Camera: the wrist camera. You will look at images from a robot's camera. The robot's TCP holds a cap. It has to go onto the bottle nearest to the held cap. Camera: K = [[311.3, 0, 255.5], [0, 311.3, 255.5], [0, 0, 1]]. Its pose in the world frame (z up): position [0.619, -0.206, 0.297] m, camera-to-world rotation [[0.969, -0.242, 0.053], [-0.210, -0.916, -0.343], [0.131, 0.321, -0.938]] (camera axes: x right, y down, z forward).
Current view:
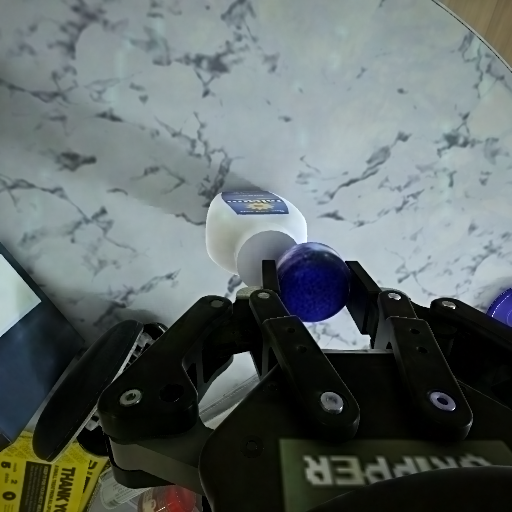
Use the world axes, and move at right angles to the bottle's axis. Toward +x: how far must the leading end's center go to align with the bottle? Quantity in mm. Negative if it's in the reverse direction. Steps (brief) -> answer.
Move to the right ≈ -20.0 mm, along [0.98, -0.21, 0.00]
Move toward the bottom of the picture ≈ -6.3 mm, along [-0.21, -0.98, 0.00]
x: -20.0 × 0.98 + -6.3 × -0.21 = -18.3 mm
Final answer: -18.3
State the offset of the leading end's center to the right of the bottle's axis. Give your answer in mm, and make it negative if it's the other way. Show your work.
Leading end at (308, 276), bottle at (269, 262)
Gap along the axis ≈ 7.9 mm
Pushed straight on, it lands at (304, 271)
Its miss has a component of 35.2 px to the right
Scale that way ≈ 1.76 px/mm
Offset = 35.2 / 1.76 = 20.0 mm
Final answer: 20.0
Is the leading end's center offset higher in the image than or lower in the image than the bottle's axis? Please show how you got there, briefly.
Leading end at (308, 276), bottle at (269, 262)
Gap along the axis ≈ 7.9 mm
Pushed straight on, it lands at (304, 271)
Its miss has a component of 10.7 px toward the bottom of the picture
Scale that way ≈ 1.68 px/mm
Offset = 10.7 / 1.68 = 6.4 mm
Final answer: Lower
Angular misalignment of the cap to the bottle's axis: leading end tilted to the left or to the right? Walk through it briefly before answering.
Leading end at (308, 276)
10 mm back along its center line: (311, 285)
If it were straight, that would be at (314, 284)
The difference has a component of 2.2 px to the left
At about 1.9 px/mm, that's 2.2 / 1.9 = 1.2 mm
Its back end leans asin(1.2 / 10) = 7° that way, so its leading end points to the right
Final answer: Right
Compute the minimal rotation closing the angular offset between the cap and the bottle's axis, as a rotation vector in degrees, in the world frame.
[-1, 7, 0]
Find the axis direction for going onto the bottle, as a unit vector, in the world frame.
[0.00, 0.00, -1.00]
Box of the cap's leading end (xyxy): [271, 242, 345, 308]
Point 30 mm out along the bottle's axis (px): (280, 284)
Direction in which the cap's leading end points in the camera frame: [-0.02, -0.36, 0.93]
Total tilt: 7°
